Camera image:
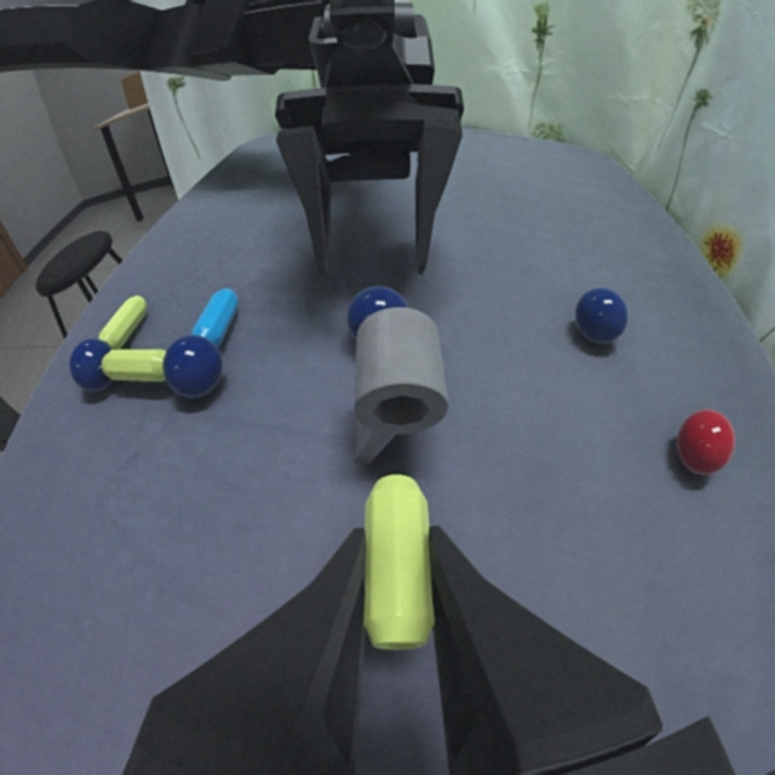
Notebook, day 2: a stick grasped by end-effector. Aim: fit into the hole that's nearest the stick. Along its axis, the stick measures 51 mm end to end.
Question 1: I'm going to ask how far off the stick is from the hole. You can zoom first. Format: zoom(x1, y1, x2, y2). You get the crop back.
zoom(220, 260, 640, 680)
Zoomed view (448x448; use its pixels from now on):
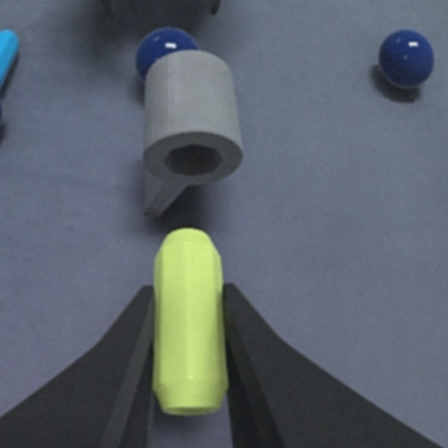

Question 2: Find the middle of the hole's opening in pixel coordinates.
[193, 161]

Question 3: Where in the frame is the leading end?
[187, 240]

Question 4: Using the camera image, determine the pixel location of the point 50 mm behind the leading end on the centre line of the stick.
[190, 406]

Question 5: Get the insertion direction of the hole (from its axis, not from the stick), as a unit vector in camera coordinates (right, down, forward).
[-0.02, -0.81, 0.59]

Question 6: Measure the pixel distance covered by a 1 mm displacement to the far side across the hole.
1.6

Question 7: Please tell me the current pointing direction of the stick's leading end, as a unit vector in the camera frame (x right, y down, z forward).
[-0.01, -0.67, 0.74]

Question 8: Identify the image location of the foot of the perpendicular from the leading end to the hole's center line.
[196, 240]

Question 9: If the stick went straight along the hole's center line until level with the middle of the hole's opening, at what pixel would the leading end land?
[184, 161]

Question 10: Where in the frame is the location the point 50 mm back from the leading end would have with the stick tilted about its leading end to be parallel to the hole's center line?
[192, 408]

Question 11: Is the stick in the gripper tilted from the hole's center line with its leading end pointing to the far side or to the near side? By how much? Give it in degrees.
Far side, 12 deg

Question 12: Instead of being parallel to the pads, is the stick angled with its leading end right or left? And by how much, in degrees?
0 deg

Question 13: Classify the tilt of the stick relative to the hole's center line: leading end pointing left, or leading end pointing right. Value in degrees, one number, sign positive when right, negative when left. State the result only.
0

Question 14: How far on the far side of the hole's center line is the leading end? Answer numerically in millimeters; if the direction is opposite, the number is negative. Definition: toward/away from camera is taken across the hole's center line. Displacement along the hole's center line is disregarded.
-0.2
